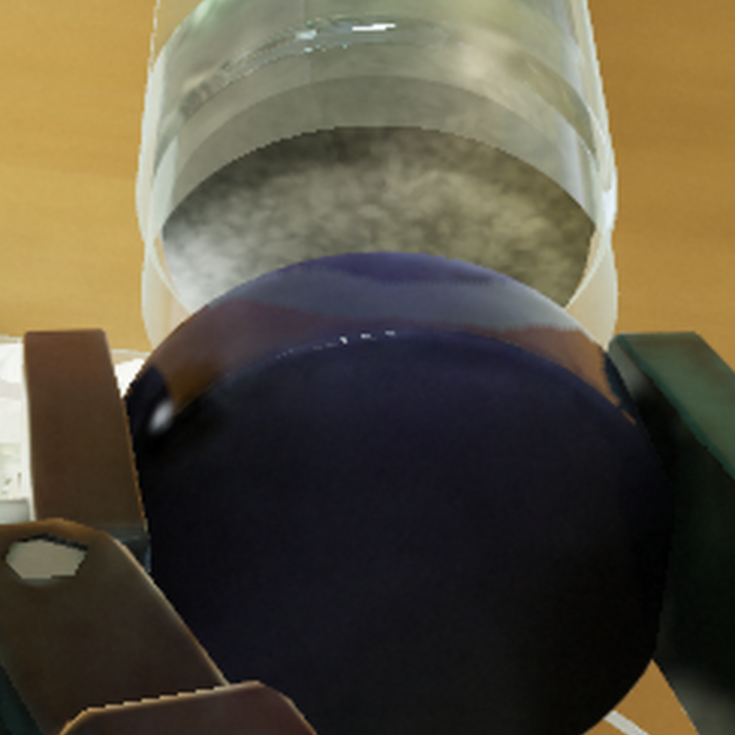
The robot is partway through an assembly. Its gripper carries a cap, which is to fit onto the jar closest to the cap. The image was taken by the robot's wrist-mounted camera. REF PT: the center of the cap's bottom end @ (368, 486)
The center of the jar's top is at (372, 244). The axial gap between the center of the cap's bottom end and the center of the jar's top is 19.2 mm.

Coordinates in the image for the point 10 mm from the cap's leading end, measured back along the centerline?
(384, 559)
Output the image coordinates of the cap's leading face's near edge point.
(354, 250)
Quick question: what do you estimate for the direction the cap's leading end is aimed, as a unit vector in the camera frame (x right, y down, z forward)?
[0.08, -0.41, 0.91]
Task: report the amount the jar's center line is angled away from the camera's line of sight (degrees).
41.0°
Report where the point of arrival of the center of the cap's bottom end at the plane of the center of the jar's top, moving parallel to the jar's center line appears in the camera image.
(365, 328)
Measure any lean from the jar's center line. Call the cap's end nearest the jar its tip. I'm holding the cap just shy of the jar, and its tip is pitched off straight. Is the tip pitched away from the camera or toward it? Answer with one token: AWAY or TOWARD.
AWAY
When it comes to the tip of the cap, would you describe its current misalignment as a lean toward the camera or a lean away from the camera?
Away
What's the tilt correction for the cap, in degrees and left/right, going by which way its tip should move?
6.4° right
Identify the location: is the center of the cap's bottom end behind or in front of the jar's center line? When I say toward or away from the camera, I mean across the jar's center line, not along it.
behind
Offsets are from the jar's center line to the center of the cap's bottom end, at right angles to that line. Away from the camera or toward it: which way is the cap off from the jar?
away
